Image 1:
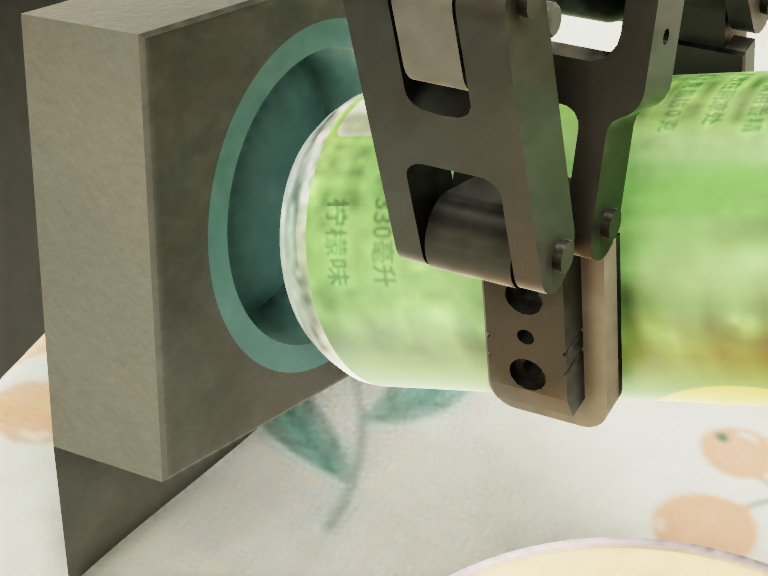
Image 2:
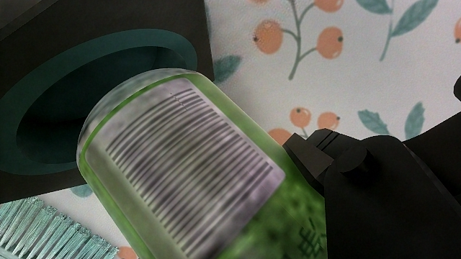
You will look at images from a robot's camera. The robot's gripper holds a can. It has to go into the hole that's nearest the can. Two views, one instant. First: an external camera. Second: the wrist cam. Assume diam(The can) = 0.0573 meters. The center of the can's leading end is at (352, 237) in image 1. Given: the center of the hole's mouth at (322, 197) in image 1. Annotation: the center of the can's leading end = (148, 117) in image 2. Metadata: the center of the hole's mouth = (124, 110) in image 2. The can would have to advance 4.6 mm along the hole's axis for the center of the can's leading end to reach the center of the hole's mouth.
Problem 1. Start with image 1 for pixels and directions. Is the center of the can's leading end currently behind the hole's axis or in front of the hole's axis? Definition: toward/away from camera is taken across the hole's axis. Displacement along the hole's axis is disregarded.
behind
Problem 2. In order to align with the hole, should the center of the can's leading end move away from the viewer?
no
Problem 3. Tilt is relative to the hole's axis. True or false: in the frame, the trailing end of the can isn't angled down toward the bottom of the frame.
True
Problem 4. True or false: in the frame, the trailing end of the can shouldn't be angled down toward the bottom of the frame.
False
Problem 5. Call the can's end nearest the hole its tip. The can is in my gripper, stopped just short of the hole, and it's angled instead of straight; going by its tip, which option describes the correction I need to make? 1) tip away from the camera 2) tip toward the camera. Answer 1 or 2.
2
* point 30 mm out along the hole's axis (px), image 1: (452, 226)
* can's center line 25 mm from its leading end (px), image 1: (462, 237)
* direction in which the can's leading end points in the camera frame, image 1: [-0.83, -0.02, 0.56]
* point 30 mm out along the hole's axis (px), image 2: (176, 172)
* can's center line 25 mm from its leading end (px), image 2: (186, 161)
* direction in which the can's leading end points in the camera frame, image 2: [-0.69, -0.68, 0.24]
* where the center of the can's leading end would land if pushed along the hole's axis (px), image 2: (141, 109)
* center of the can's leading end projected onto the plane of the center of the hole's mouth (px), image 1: (333, 233)
